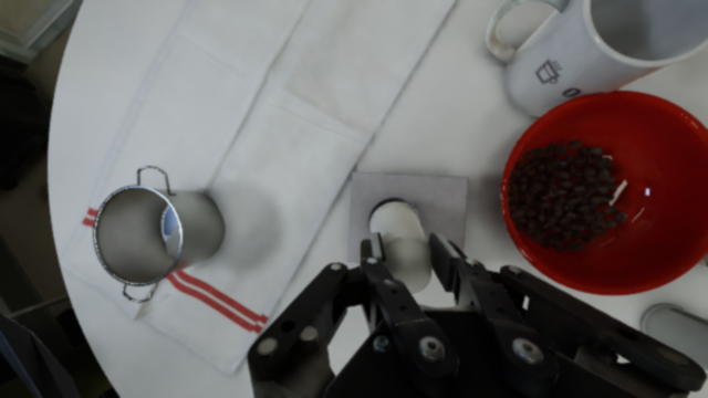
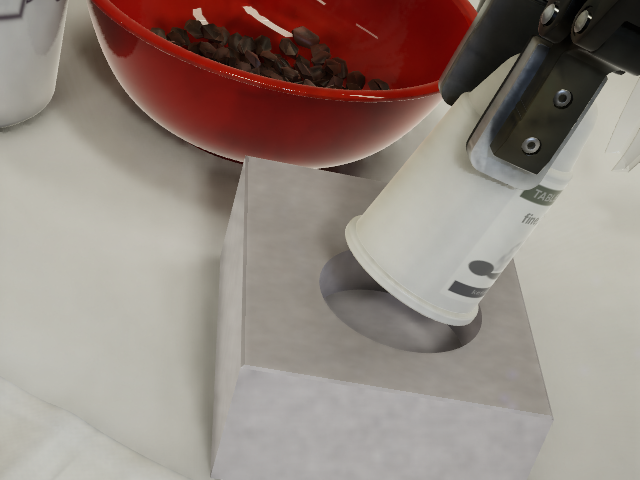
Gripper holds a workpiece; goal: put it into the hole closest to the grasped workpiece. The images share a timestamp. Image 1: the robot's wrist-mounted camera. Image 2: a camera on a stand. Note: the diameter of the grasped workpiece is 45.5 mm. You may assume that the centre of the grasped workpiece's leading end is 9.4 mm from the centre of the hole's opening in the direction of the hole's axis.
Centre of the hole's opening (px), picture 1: (394, 223)
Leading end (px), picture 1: (394, 224)
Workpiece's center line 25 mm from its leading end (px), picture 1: (399, 239)
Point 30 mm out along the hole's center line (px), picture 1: (396, 228)
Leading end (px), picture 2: (409, 273)
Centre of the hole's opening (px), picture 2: (401, 297)
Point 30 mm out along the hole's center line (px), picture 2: (429, 214)
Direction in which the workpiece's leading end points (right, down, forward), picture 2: [-0.55, 0.75, 0.36]
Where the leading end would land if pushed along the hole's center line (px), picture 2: (400, 298)
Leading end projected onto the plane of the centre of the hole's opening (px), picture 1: (394, 223)
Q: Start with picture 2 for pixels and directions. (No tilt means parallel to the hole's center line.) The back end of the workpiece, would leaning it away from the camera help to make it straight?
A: No
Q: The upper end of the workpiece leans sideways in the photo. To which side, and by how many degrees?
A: Right, 17°
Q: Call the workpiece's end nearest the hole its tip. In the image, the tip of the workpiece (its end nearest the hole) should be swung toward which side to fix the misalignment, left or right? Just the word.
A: right
